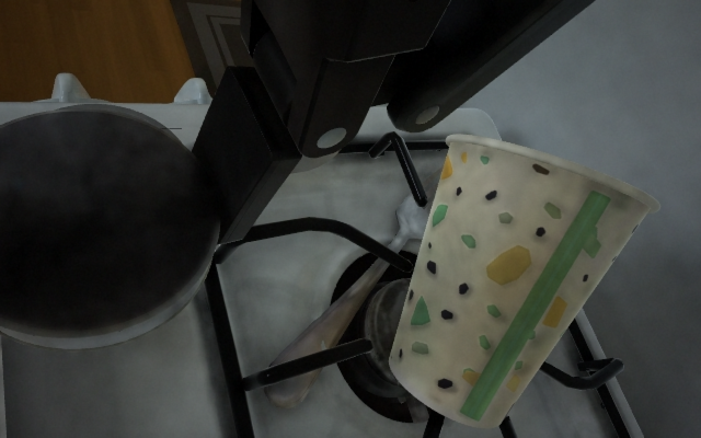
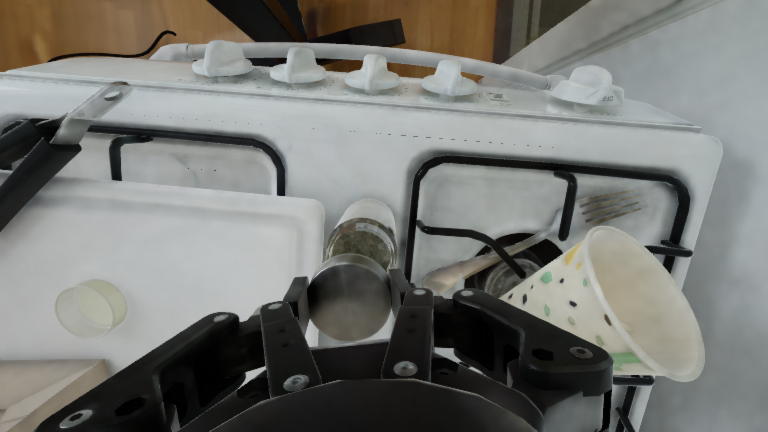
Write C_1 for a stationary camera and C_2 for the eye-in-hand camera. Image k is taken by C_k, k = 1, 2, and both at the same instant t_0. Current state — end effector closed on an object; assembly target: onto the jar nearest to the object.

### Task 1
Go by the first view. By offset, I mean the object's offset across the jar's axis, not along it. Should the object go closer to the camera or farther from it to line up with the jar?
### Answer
Farther

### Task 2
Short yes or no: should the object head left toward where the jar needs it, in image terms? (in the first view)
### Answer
No

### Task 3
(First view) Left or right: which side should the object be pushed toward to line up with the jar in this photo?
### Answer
right

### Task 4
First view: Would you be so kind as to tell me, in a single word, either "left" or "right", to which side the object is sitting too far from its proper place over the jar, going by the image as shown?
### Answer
left
